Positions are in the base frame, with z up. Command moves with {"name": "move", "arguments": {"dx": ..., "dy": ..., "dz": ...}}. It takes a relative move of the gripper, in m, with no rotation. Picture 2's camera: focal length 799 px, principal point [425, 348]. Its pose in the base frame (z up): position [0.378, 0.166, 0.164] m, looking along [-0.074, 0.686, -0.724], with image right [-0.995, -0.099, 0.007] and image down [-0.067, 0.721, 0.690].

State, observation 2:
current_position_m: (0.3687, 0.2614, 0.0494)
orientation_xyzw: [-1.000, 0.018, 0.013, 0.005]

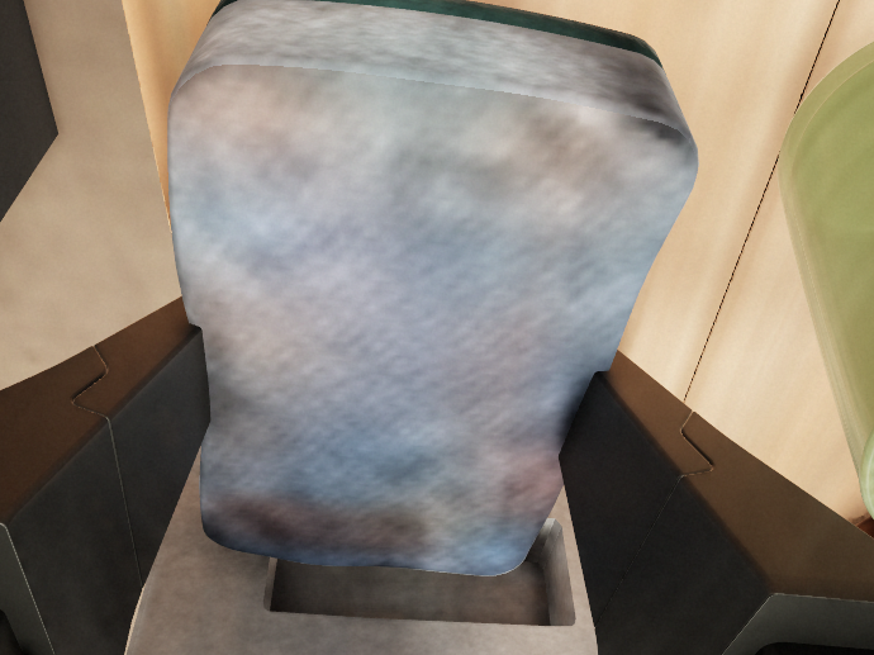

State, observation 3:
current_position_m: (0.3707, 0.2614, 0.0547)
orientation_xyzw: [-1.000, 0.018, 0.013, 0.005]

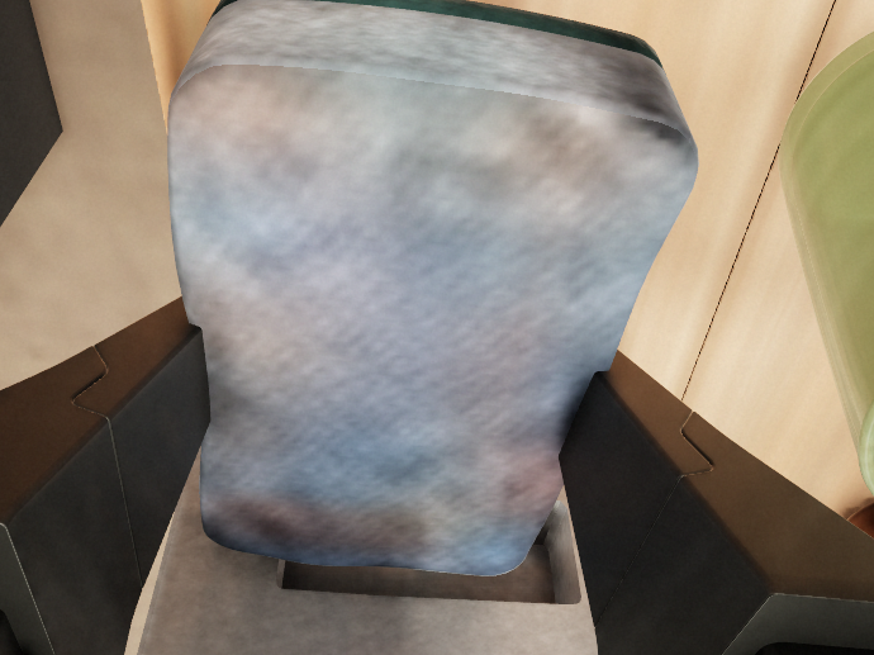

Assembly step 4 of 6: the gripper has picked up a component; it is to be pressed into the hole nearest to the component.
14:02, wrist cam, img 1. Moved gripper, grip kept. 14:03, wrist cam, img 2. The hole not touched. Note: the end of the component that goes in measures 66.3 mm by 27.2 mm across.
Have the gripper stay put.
{"name": "move", "arguments": {"dx": 0.0000, "dy": 0.0000, "dz": 0.0000}}
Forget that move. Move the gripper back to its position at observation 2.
{"name": "move", "arguments": {"dx": -0.0020, "dy": 0.0000, "dz": -0.0053}}
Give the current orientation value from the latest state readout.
[-1.000, 0.018, 0.013, 0.005]
